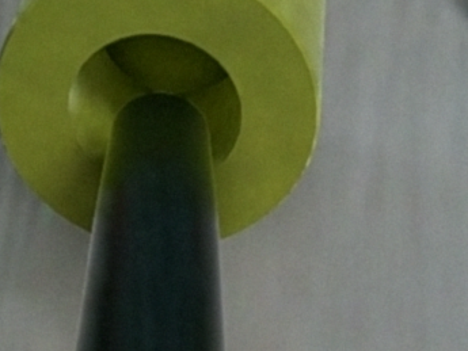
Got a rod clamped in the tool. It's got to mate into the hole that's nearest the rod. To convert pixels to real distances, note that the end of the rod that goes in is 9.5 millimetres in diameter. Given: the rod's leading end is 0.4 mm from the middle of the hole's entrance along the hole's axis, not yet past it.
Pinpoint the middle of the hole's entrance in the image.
x=154, y=113
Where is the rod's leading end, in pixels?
x=160, y=122
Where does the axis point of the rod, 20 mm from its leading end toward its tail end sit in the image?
x=153, y=269
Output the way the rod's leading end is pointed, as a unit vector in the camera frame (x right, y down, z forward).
[0.02, -0.59, 0.81]
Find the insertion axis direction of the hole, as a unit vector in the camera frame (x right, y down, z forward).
[0.10, -0.54, 0.84]
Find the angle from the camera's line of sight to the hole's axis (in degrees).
28.9 degrees
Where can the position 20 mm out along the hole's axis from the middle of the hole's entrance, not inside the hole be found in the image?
x=124, y=244
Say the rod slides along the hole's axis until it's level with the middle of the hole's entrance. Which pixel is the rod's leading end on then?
x=160, y=119
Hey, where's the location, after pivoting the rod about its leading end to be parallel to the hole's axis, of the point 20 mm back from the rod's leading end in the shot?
x=131, y=255
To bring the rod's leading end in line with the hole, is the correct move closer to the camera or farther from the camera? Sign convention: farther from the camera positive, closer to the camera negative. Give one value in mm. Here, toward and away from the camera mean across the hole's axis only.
-0.5
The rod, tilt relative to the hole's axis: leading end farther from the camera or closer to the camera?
Closer
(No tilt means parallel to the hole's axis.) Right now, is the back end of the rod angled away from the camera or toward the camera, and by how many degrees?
Away from the camera, 2.6 degrees
